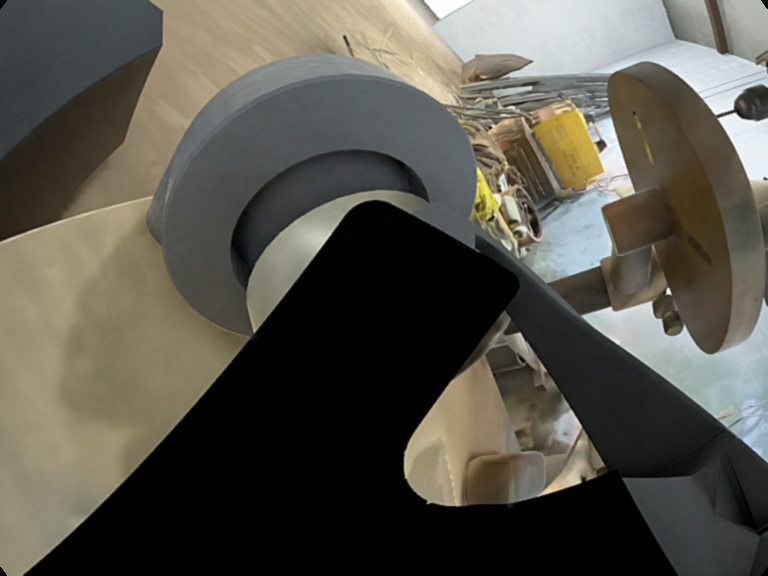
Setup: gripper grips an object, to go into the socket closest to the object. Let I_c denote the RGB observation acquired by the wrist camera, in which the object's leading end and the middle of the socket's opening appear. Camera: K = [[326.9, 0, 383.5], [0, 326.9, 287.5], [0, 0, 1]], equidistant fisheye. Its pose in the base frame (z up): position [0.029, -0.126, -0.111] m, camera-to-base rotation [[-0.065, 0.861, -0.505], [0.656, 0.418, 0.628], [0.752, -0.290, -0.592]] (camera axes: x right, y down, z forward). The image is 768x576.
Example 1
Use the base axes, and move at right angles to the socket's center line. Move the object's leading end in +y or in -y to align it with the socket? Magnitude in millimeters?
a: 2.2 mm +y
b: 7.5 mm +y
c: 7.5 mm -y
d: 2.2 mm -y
d
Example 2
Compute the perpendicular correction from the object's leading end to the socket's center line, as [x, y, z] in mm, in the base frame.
[0.0, -2.2, 1.3]
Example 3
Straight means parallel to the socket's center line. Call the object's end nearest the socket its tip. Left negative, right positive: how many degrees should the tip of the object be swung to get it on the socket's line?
2°
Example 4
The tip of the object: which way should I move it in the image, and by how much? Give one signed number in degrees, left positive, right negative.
-2°
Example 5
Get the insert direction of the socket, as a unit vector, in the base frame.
[-0.88, -0.23, -0.41]
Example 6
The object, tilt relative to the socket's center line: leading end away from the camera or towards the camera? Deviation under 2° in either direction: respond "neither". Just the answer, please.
neither
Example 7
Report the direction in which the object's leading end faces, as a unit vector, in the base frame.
[-0.87, -0.25, -0.43]
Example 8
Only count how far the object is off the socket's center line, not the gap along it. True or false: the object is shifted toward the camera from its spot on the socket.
False
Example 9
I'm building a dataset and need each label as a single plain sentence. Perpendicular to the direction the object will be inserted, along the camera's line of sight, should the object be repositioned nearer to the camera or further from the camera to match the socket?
It should be repositioned nearer to the camera.
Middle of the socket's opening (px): (336, 245)
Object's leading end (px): (353, 281)
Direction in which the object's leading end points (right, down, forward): [-0.43, -0.73, 0.53]
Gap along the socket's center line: 11.7 mm
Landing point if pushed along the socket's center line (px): (339, 250)
